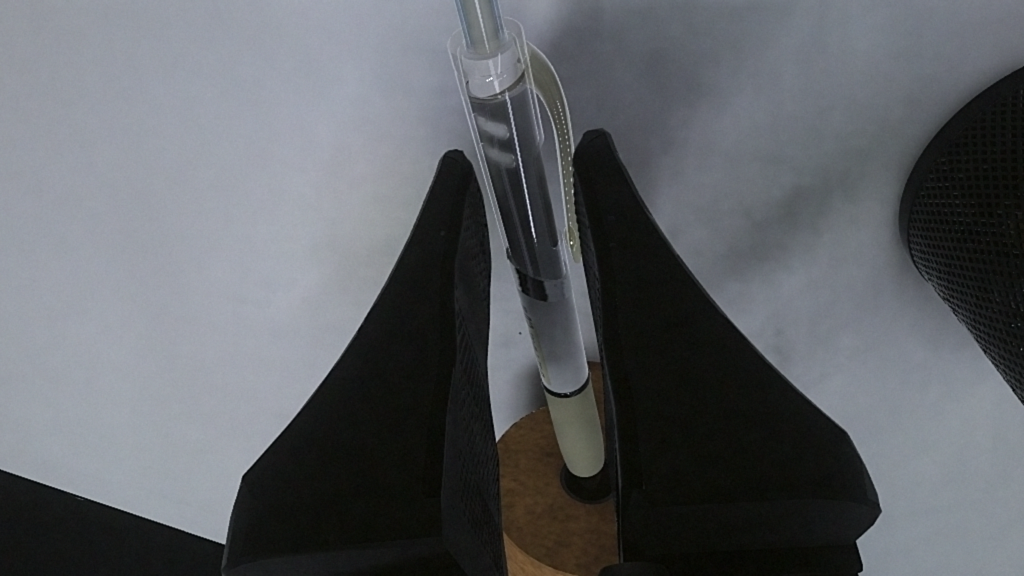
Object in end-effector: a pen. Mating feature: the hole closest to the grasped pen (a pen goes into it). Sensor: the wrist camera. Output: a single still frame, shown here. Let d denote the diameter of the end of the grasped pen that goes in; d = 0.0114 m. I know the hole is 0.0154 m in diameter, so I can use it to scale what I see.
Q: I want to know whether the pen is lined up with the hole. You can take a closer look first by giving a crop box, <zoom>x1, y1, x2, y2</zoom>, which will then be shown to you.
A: <zoom>500, 396, 680, 576</zoom>
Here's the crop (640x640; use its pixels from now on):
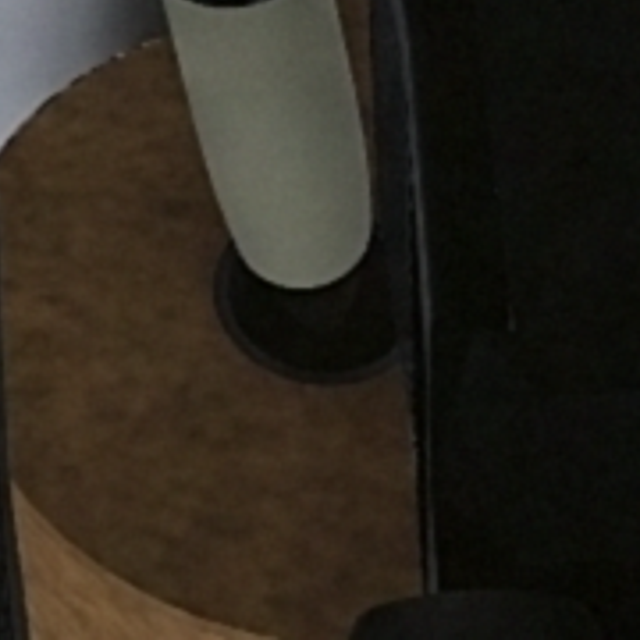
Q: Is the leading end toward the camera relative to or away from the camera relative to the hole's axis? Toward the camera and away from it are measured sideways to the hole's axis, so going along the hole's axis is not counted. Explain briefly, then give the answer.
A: Leading end at (323, 312), hole at (320, 292)
Gap along the axis ≈ 1.1 mm
Pushed straight in, it lands at (322, 321)
Its miss has a component of 28.0 px toward the camera
Scale that way ≈ 10.1 px/mm
Offset = 28.0 / 10.1 = 2.8 mm
Final answer: toward
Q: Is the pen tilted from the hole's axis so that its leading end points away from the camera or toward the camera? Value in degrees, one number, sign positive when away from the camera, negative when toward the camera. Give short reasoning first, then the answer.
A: Leading end at (323, 312)
30 mm back along its center line: (278, 122)
If it were straight, that would be at (346, 64)
The difference has a component of 57.6 px toward the camera
At about 10.41 px/mm, that's 57.6 / 10.41 = 5.5 mm
Its back end leans asin(5.5 / 30) = 11° that way, so its leading end points away from the camera
Final answer: 11
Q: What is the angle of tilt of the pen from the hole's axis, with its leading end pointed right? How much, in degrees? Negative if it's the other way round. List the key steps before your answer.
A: Leading end at (323, 312)
30 mm back along its center line: (278, 122)
If it were straight, that would be at (346, 64)
The difference has a component of 61.8 px left
At about 13.73 px/mm, that's 61.8 / 13.73 = 4.5 mm
Its back end leans asin(4.5 / 30) = 9° that way, so its leading end points right
Final answer: 9
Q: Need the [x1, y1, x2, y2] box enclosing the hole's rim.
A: [227, 217, 414, 372]
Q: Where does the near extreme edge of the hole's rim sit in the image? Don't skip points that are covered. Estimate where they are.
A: (313, 372)
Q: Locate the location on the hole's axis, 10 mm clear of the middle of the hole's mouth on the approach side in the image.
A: (327, 216)
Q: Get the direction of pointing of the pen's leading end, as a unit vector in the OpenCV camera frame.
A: [0.19, 0.67, 0.71]
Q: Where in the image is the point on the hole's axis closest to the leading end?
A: (321, 284)
